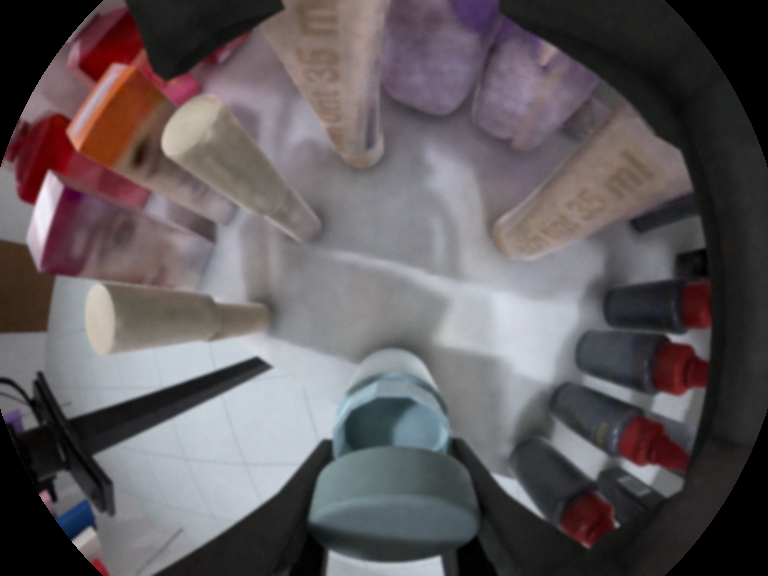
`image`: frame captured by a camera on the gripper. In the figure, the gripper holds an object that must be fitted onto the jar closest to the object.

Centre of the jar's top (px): (391, 446)
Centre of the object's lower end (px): (393, 491)
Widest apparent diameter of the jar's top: 120 px
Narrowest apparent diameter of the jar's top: 100 px
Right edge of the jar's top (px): (452, 443)
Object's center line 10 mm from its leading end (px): (394, 520)
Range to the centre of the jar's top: 8.6 cm
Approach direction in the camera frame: [0.03, 0.06, 1.00]
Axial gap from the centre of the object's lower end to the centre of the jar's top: 9.7 mm
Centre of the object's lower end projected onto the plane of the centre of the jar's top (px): (393, 473)
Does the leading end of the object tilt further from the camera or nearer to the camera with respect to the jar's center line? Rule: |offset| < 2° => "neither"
Nearer
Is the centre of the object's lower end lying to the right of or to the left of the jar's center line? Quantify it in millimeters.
0.5 mm right
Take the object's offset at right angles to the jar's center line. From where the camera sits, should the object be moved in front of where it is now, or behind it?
in front
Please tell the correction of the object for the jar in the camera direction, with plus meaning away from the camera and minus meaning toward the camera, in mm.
-9.8 mm
